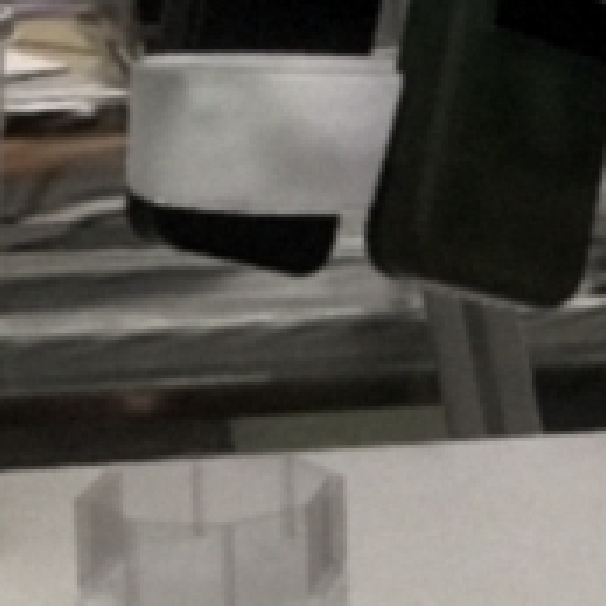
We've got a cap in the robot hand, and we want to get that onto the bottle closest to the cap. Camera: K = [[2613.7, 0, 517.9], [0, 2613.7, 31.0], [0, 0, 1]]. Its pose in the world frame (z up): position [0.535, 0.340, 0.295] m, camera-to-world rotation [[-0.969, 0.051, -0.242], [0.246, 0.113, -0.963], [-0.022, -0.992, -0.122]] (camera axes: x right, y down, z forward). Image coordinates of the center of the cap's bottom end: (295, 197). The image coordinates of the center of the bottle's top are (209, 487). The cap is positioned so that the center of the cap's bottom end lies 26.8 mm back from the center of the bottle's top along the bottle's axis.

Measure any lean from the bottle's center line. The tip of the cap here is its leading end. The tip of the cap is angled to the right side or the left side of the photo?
It is angled to the left side.
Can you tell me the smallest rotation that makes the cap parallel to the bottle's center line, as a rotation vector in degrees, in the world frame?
[-4, 4, 0]
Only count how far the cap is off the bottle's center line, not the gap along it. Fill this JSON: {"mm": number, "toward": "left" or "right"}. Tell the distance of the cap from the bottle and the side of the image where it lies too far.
{"mm": 8.6, "toward": "right"}
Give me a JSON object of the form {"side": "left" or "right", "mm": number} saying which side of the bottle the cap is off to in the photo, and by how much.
{"side": "right", "mm": 8.6}
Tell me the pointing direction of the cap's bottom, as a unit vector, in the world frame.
[0.07, 0.07, -0.99]
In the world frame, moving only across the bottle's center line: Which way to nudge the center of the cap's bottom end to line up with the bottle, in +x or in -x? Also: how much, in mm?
+x, 8.1 mm
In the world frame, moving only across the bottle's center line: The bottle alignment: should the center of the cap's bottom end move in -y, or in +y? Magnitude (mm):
-y, 4.2 mm
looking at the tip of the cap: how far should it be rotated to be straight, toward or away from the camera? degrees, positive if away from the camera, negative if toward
+5°
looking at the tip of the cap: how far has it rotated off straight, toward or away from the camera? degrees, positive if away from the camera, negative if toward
-5°
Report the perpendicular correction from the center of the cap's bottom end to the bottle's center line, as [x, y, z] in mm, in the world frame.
[8.1, -4.2, 0.0]
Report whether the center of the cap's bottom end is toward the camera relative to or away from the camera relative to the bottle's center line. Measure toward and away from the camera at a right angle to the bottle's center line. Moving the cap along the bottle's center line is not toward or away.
Toward
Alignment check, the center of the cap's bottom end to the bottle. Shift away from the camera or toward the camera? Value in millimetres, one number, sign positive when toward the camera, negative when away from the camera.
-3.0
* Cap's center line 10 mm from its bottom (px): (298, 84)
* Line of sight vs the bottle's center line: 73°
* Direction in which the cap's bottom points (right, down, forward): [-0.03, 1.00, 0.03]
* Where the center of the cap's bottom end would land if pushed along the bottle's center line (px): (305, 491)
